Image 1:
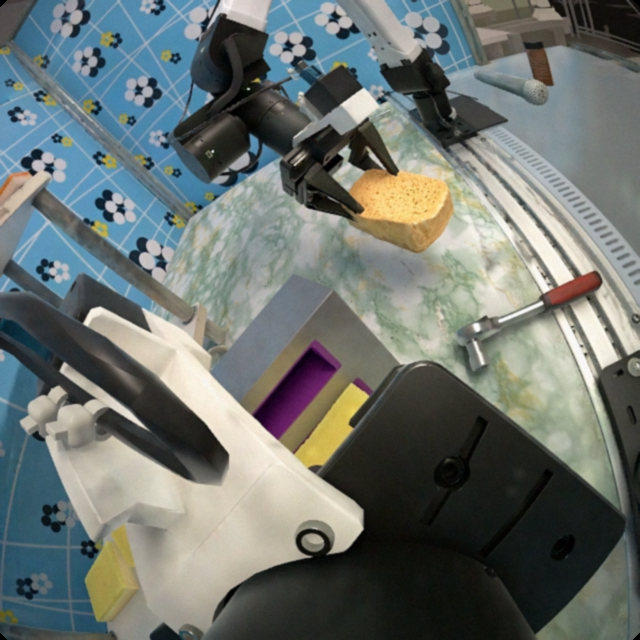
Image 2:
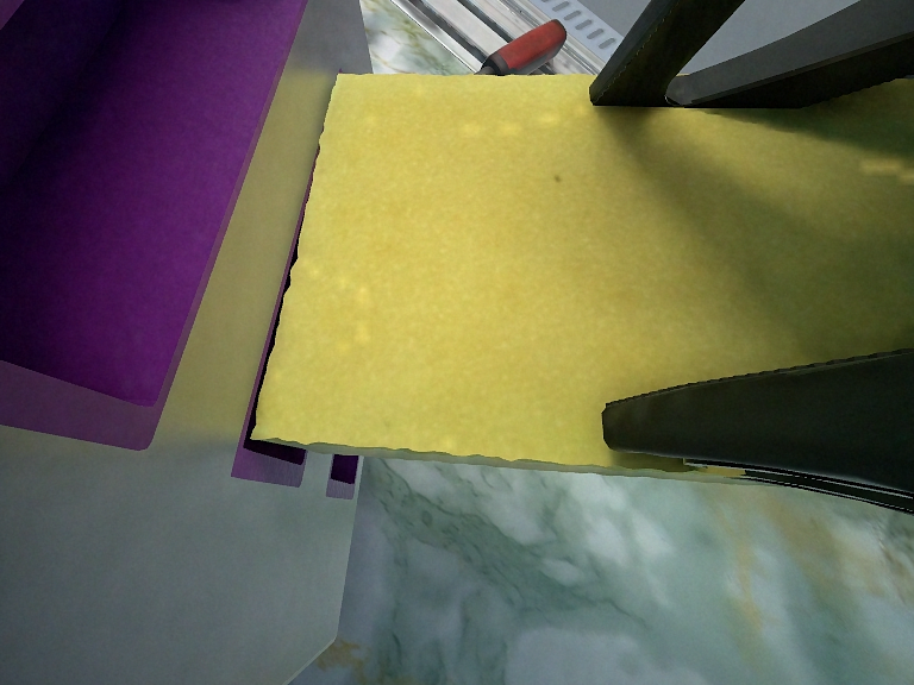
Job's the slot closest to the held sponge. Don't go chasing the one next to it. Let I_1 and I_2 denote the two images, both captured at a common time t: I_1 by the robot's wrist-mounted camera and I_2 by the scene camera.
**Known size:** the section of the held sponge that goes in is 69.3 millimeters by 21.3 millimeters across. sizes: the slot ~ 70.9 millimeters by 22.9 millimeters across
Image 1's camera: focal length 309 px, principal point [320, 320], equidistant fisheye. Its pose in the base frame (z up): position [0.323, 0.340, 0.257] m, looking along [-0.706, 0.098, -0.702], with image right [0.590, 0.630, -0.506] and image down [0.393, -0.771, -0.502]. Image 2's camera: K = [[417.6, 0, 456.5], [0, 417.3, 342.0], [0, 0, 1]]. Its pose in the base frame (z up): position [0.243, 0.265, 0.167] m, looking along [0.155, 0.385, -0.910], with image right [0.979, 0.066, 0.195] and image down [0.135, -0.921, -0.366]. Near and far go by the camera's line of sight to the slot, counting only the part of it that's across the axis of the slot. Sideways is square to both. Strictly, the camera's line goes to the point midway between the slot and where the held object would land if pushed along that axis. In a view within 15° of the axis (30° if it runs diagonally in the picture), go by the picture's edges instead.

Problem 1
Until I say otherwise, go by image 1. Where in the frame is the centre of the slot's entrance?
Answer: [326, 435]
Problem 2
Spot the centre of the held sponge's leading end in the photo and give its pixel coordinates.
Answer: [325, 434]
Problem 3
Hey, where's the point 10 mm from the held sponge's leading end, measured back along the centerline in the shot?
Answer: [333, 443]
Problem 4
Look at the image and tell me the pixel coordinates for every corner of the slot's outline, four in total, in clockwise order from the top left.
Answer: [354, 382], [373, 398], [301, 480], [277, 471]
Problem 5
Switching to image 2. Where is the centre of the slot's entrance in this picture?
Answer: [321, 266]
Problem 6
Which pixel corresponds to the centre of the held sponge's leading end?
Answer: [321, 257]
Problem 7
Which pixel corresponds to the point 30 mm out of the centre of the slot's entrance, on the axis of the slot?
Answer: [480, 274]
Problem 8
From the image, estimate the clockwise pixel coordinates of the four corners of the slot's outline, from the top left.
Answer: [338, 82], [363, 172], [302, 468], [240, 446]
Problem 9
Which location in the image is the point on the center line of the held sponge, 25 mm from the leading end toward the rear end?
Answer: [457, 261]
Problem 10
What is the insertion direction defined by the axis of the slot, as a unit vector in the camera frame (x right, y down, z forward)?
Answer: [-1.00, -0.06, 0.03]
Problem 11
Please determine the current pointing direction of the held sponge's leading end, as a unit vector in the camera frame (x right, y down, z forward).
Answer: [-1.00, -0.05, 0.08]
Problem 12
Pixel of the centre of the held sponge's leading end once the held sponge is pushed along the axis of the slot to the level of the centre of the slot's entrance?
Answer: [318, 257]
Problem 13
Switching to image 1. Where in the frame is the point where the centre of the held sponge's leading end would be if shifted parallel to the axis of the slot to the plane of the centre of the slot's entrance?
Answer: [325, 433]
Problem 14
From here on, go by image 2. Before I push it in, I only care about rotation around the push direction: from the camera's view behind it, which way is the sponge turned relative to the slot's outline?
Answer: Counterclockwise
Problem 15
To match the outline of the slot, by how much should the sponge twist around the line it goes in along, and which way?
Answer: Clockwise, 3°.
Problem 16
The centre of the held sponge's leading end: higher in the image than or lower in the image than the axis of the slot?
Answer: higher
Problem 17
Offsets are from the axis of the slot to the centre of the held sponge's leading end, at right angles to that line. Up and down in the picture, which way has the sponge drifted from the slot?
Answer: Up
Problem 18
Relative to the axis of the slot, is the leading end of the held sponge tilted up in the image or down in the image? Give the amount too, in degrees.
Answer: 1 deg down
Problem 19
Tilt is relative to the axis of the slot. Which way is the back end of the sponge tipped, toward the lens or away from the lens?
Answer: Toward the lens
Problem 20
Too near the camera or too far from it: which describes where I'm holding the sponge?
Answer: Too near the camera.
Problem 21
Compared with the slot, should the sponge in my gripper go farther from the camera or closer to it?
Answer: It should go farther from the camera.
